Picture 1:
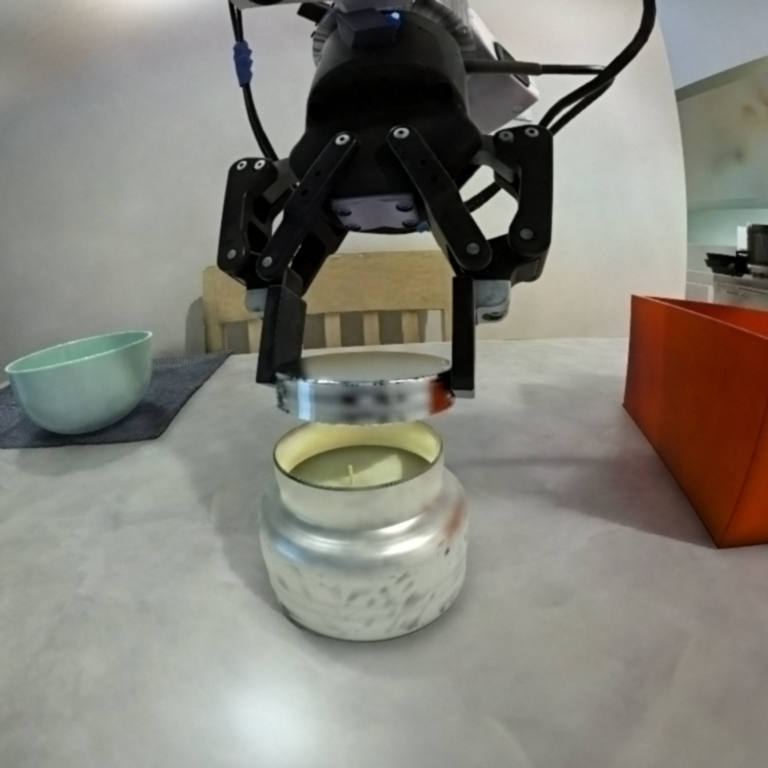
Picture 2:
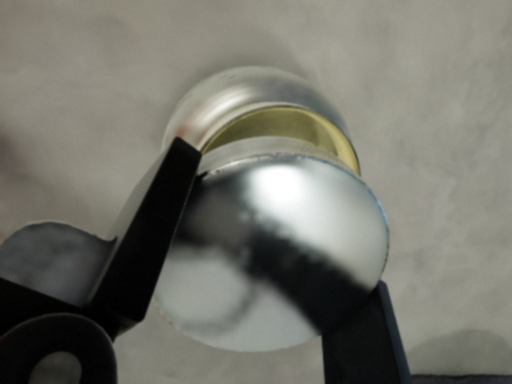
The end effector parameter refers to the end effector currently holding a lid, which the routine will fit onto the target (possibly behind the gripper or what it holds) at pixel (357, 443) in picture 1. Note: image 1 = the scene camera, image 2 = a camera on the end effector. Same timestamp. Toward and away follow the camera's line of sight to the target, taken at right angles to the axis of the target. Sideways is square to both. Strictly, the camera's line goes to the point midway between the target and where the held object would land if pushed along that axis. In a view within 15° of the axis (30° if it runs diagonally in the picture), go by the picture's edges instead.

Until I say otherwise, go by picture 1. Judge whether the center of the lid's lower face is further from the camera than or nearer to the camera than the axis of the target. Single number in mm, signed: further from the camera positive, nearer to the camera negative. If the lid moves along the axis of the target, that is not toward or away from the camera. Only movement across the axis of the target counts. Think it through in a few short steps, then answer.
Picture 1: leading end at (365, 398), target at (357, 443)
Picture 2: leading end at (264, 241), target at (277, 198)
Let g be the gap along the axis, d the offset away from picture 1's camera, and s the offset to the right in picture 1
s ≈ 3.9 mm
In picture 1 it looks 15.8 mm out along the axis: 0.9 g + 0.44 d - 0.01 s = 15.8
In picture 2 it looks -10.3 mm across the axis (right is positive): -0.8 d - 0.6 s = -10.3
Solving: g = 12.7 mm, d = 10.0 mm
Answer: 10.0
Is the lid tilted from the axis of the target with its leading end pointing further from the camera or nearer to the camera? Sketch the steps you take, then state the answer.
If it were straight, the lid would be seen about 70° from end-on
It's seen about 76° from end-on
Its back end leans 76 - 70 = 6° further from the camera, so its leading end points nearer to the camera
Answer: Nearer
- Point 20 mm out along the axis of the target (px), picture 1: (354, 388)
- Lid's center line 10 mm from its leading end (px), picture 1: (365, 371)
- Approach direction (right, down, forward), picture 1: [0.04, 0.95, 0.30]
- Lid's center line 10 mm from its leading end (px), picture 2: (270, 264)
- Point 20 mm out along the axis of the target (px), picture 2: (297, 227)
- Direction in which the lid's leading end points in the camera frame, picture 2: [-0.14, -0.44, 0.89]
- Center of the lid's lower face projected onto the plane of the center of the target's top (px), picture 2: (256, 221)
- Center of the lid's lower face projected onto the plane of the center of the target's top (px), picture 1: (367, 431)
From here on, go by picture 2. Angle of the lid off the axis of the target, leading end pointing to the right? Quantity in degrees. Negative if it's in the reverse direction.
5
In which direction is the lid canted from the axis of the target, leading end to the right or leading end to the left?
Right
